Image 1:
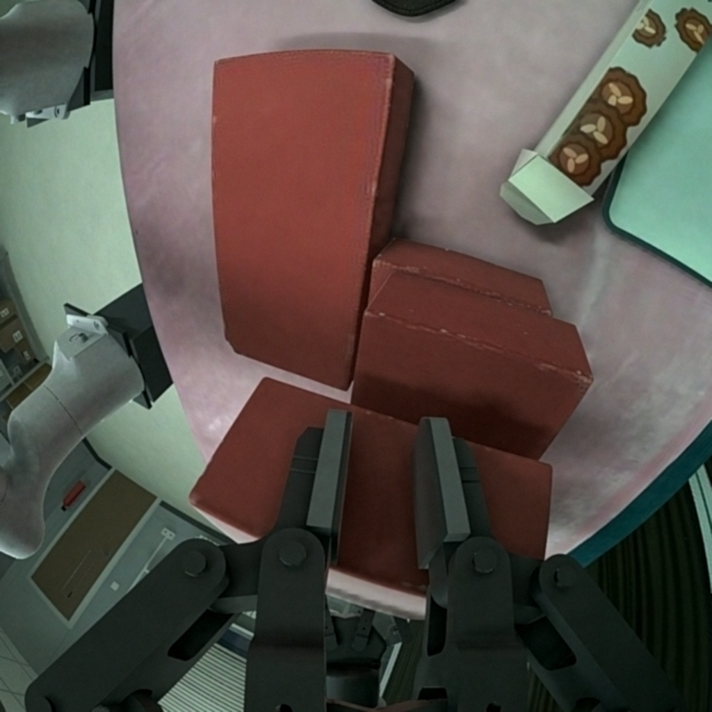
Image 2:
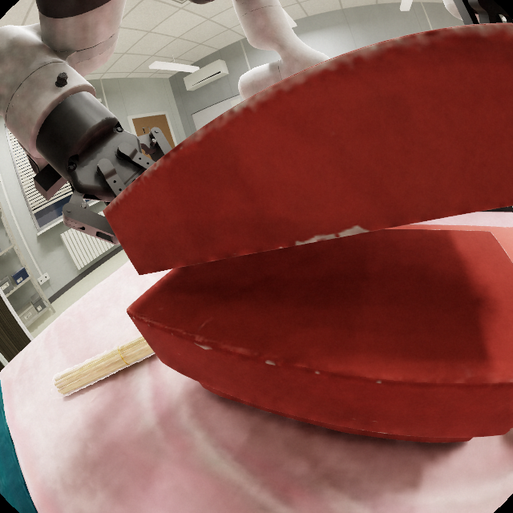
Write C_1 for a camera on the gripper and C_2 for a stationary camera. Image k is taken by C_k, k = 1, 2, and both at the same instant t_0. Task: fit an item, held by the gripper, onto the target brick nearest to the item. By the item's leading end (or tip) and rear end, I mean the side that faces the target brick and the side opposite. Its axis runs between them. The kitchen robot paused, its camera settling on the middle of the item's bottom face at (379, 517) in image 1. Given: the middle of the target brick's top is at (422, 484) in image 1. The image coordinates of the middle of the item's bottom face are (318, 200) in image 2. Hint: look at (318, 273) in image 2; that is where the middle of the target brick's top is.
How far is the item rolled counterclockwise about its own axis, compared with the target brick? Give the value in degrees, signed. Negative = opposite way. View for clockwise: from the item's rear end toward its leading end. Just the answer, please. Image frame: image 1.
+0.2
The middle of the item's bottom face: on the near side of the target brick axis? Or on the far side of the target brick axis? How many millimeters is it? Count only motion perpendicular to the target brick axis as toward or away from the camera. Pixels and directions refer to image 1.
Near side, 1.2 mm
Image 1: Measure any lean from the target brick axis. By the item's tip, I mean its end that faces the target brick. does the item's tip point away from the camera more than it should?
no
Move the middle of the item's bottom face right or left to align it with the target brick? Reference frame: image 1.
Right
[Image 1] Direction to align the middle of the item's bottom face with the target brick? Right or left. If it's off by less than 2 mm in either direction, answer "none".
Right
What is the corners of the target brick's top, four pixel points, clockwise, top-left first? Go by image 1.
(355, 308), (596, 380), (451, 561), (332, 524)
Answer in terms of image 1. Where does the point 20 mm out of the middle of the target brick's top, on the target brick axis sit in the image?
(416, 508)
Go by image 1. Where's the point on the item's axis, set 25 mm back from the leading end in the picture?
(366, 553)
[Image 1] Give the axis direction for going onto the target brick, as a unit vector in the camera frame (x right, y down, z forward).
[0.33, -0.56, 0.76]
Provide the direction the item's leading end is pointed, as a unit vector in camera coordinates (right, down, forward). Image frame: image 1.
[0.33, -0.69, 0.64]
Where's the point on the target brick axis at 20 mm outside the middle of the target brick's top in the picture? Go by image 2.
(313, 241)
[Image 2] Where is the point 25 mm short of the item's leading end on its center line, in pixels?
(302, 159)
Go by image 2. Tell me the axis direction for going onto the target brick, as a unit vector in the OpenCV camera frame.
[0.26, 0.86, 0.44]
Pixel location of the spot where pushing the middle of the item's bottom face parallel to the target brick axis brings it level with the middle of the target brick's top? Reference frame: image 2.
(327, 254)
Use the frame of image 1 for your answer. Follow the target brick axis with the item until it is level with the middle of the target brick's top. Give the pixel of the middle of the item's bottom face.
(394, 475)
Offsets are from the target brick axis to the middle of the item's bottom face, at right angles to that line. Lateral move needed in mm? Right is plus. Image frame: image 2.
-6.8 mm
